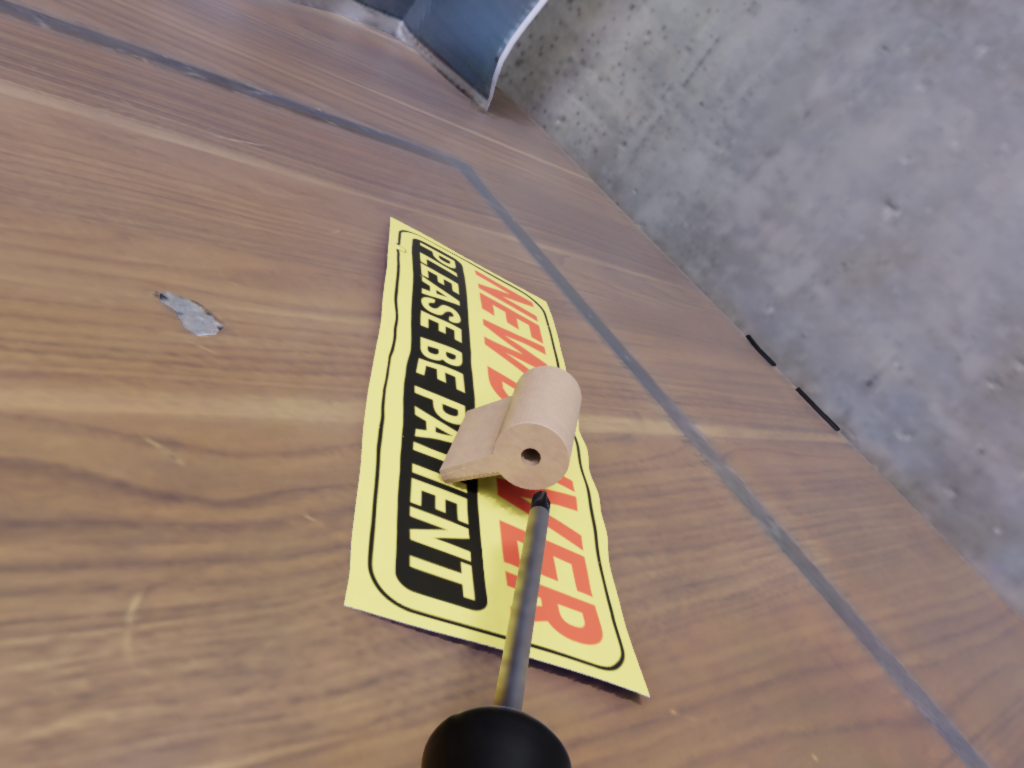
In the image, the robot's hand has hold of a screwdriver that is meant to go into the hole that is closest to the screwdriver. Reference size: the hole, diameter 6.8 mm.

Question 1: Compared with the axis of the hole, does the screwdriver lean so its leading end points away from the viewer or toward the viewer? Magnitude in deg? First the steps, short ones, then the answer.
If it were straight, the screwdriver would be seen about 33° from end-on
It's seen about 29° from end-on
Its rear end leans 33 - 29 = 4° toward the viewer, so its leading end points away from the viewer
Answer: Away, 4°
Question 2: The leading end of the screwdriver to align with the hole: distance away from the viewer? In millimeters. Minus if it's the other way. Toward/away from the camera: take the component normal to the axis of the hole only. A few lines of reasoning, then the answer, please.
Leading end at (542, 491), hole at (530, 457)
Gap along the axis ≈ 21.0 mm
Pushed straight in, it lands at (550, 457)
Its miss has a component of 4.4 px toward the viewer
Scale that way ≈ 2.58 px/mm
Offset = 4.4 / 2.58 = 1.7 mm
Answer: 1.7
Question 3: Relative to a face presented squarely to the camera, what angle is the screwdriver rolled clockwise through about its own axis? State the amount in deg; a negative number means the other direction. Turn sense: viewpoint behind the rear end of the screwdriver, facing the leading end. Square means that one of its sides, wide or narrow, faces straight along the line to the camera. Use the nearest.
-26
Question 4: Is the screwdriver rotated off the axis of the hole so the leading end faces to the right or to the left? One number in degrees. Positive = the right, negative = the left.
-2
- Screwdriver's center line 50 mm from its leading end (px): (526, 586)
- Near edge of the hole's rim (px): (532, 448)
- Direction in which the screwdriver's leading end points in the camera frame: [0.12, -0.36, 0.93]
